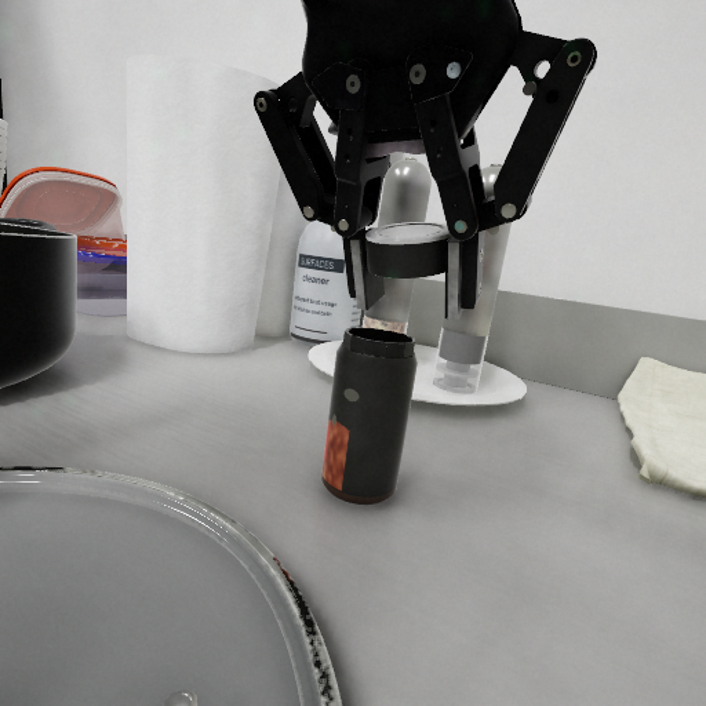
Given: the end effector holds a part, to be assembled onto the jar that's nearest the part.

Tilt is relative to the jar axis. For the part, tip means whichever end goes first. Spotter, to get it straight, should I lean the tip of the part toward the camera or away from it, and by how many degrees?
Toward the camera, 14°

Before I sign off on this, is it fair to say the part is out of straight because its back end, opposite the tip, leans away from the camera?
No

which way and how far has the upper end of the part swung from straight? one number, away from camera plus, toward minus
-14°

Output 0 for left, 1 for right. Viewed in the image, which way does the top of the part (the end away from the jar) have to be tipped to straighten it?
1

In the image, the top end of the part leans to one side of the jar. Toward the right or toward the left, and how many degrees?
Toward the left, 10°

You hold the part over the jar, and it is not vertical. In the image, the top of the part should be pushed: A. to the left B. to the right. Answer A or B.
B

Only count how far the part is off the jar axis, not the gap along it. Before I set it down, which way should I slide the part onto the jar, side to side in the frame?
Left
